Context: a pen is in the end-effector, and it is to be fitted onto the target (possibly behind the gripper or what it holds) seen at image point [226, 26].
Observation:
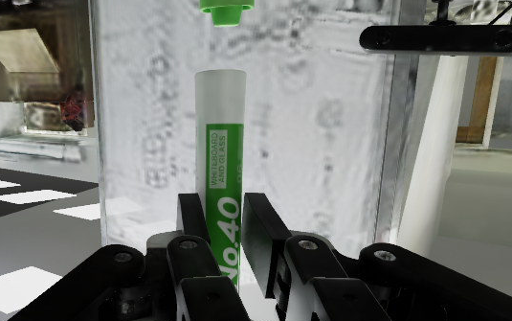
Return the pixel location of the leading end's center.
(220, 72)
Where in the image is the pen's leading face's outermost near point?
(220, 68)
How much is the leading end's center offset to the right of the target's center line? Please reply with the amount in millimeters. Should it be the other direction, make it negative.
-2
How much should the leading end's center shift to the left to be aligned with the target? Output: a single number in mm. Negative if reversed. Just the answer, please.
-2
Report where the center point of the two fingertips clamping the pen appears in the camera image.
(217, 217)
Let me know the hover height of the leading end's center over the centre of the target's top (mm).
16
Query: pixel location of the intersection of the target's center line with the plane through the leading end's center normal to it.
(225, 72)
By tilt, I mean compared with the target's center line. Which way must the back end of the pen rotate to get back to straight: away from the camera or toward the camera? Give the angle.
Away from the camera, 9°
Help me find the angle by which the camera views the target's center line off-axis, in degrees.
85
